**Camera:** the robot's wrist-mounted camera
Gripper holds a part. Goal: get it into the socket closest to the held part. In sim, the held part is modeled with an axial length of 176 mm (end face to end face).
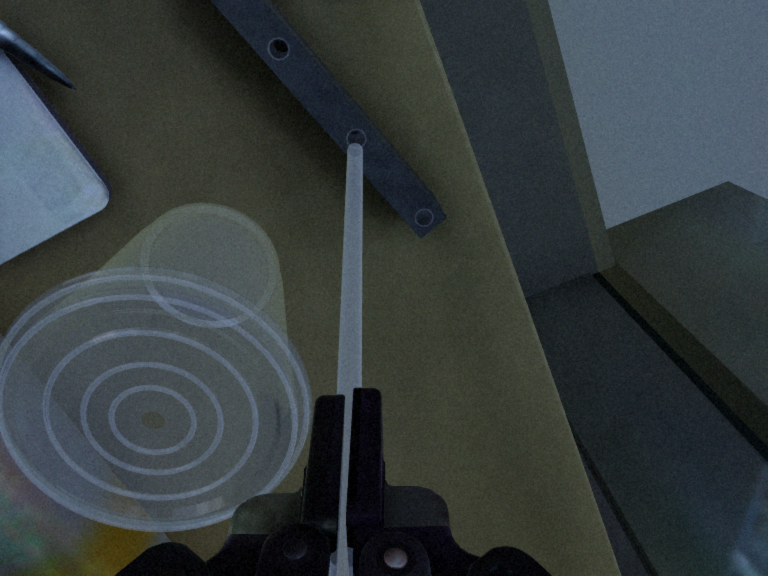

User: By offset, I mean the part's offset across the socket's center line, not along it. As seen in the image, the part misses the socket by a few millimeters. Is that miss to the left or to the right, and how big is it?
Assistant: To the left, 0.7 mm
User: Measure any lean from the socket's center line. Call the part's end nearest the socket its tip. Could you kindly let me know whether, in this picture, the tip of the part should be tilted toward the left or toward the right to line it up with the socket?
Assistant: The tip should be tilted toward the left.
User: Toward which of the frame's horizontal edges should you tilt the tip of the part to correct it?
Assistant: Toward the bottom edge
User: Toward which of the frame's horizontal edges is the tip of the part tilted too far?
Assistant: Toward the top edge
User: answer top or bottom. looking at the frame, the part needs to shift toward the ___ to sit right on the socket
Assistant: top
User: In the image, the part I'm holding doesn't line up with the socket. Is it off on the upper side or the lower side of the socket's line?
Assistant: lower
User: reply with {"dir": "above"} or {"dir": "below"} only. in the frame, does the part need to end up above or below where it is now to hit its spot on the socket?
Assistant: {"dir": "above"}
